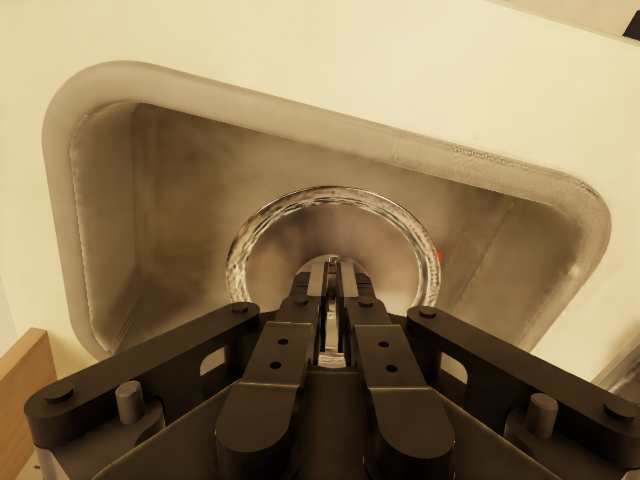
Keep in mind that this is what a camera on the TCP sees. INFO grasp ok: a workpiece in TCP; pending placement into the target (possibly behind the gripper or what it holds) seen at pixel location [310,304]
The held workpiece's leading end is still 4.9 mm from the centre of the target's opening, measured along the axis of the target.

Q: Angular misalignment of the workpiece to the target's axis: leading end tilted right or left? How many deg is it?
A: 0 degrees
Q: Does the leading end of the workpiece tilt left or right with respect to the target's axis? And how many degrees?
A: 0 degrees
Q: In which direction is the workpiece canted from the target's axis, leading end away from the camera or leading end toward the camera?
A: Away
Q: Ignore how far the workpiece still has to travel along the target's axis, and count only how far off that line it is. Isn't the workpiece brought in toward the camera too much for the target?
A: Yes
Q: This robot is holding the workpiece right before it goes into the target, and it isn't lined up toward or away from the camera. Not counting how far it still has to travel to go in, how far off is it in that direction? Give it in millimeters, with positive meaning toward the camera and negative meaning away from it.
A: +18 mm
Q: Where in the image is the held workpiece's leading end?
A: (332, 283)
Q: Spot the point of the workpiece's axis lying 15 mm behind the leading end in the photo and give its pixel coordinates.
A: (332, 303)
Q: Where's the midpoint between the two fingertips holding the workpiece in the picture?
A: (332, 288)
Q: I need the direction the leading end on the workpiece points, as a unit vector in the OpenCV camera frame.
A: [0.04, -0.48, 0.88]
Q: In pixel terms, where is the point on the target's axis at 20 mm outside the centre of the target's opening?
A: (308, 333)
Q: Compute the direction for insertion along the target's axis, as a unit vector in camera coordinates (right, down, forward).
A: [0.04, -0.52, 0.85]
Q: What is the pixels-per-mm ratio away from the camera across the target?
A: 1.5
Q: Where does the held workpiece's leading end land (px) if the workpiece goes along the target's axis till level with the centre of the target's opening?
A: (332, 276)
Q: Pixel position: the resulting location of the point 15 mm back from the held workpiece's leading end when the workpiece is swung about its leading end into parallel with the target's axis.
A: (332, 304)
